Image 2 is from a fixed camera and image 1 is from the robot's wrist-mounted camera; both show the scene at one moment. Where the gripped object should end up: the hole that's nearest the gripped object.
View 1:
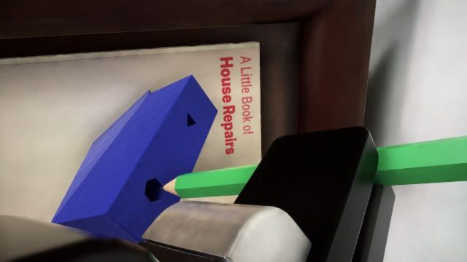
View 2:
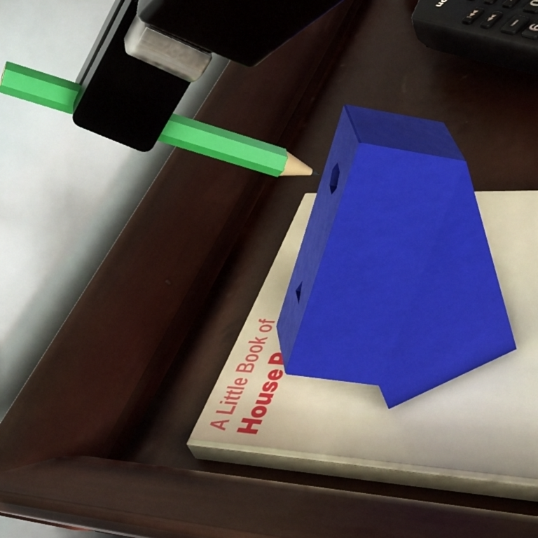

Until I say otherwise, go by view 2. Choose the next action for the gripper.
Swing the gripped object's back end 7 degrees toward the bottom of the picture and 6 degrees away from the viewer, pivoting on its leading end. Move the gripped object 0.2 cm away from the viewer. Then guide it straight in.
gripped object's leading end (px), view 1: (160, 188)
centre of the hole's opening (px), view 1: (154, 190)
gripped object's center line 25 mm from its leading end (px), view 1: (216, 182)
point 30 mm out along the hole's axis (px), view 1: (226, 174)
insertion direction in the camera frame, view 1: [-0.84, 0.26, 0.48]
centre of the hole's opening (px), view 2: (334, 178)
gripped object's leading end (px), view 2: (319, 174)
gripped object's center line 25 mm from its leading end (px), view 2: (234, 148)
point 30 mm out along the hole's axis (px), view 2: (227, 160)
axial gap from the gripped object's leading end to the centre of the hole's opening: 0.5 cm
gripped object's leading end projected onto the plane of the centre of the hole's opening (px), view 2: (336, 177)
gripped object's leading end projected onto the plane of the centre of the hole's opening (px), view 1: (150, 190)
